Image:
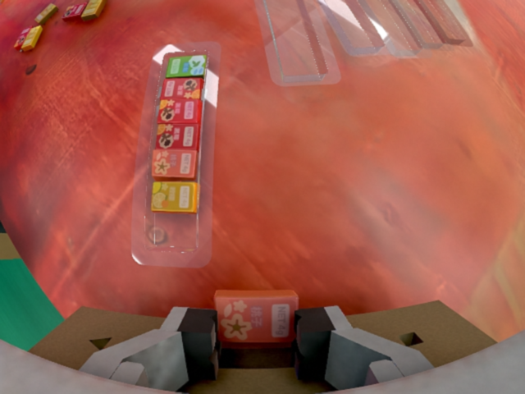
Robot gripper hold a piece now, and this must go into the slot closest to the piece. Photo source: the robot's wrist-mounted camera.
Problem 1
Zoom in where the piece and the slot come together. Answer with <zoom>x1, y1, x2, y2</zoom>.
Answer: <zoom>170, 224, 340, 394</zoom>
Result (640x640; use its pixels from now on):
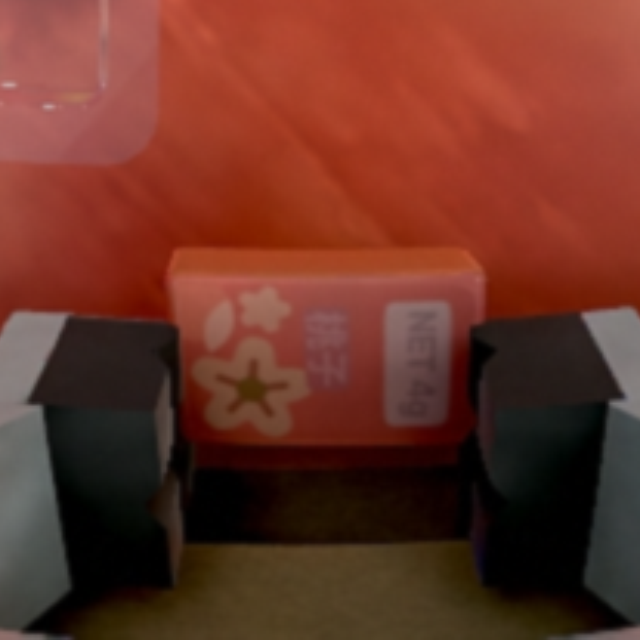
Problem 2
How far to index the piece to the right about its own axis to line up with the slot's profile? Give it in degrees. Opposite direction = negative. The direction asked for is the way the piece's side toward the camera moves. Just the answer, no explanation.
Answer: 0
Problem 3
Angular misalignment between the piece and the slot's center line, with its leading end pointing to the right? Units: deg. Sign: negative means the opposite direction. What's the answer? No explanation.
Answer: 0
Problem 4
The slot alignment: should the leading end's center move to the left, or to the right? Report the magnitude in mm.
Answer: left, 0.2 mm
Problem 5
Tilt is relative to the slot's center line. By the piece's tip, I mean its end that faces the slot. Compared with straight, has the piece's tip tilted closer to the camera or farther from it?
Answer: Closer to the camera.
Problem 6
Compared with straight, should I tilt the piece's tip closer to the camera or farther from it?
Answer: Farther from the camera.
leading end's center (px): (325, 440)
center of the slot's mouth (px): (323, 505)
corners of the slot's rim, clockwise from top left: (163, 466), (483, 462), (502, 537), (146, 541)
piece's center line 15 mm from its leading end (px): (323, 288)
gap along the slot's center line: 7.7 mm
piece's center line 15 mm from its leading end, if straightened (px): (322, 295)
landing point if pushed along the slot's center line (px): (326, 504)
